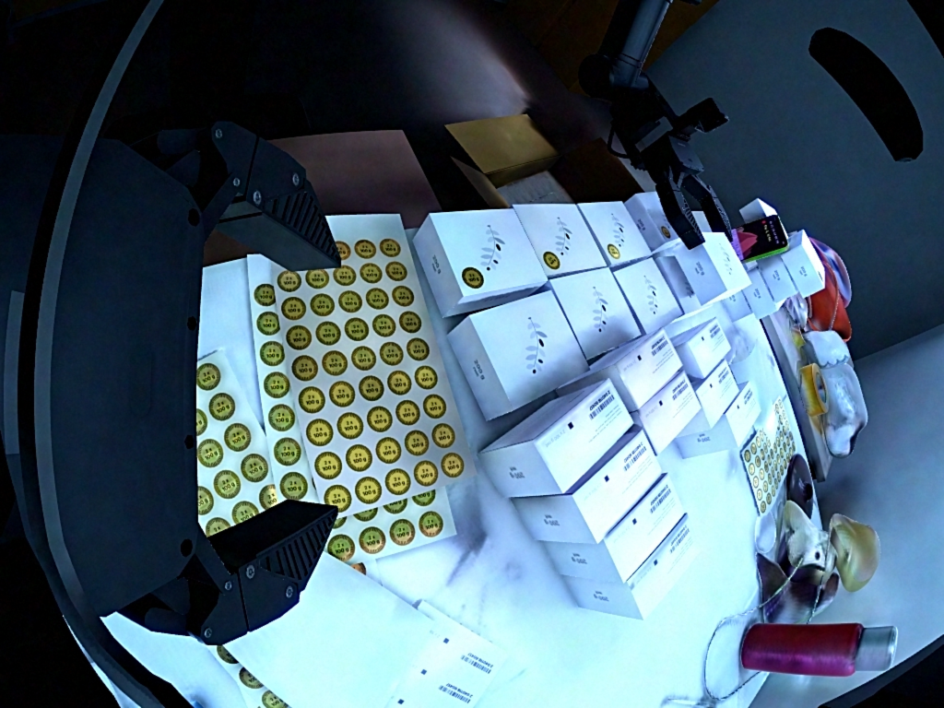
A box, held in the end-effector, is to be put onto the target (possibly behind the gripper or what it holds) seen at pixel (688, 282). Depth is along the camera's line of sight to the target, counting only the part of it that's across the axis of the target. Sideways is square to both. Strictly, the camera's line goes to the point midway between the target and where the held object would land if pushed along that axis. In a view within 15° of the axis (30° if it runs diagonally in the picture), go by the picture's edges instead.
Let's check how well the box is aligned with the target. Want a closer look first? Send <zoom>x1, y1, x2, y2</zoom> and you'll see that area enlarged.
<zoom>650, 220, 760, 330</zoom>
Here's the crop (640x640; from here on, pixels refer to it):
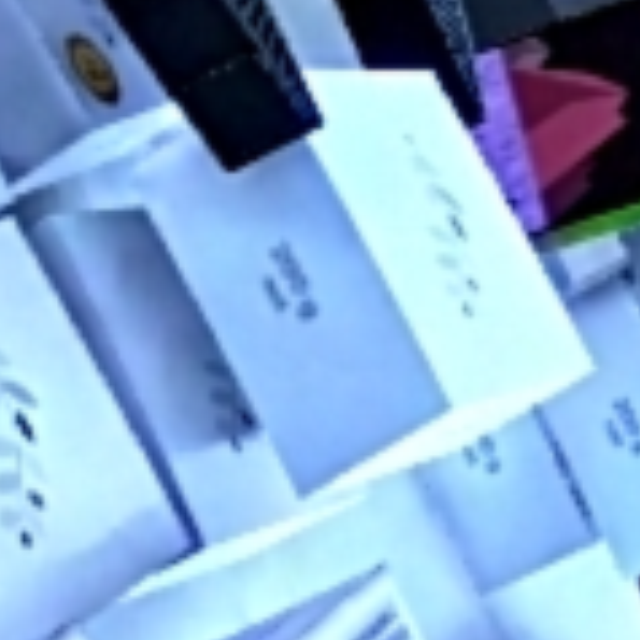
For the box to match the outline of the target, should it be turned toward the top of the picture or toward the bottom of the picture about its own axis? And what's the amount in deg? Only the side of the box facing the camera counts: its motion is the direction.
0°
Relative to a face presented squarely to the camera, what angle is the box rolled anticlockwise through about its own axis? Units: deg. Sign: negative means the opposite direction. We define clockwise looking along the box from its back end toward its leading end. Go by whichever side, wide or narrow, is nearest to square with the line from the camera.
-9
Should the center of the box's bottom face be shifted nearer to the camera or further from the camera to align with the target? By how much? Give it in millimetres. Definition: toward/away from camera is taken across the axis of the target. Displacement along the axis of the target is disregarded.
Hard to tell from this view: somewhere between 19 mm nearer and 5 mm nearer. I'd look again from closer, or from another side.
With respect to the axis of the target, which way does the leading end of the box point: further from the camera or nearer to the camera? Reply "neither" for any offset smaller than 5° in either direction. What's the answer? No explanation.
neither
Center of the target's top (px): x=223, y=359
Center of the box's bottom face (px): x=304, y=317
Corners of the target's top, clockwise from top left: x=49, y=212, x=234, y=197, x=374, y=494, x=206, y=550
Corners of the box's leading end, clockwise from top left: x=125, y=172, x=304, y=160, x=458, y=449, x=299, y=502
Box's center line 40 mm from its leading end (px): x=424, y=238
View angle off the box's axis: 66°
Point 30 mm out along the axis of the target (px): x=315, y=308
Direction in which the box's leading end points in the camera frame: [-0.42, 0.36, 0.83]
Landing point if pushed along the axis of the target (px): x=235, y=355
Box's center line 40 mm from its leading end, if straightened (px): x=428, y=246
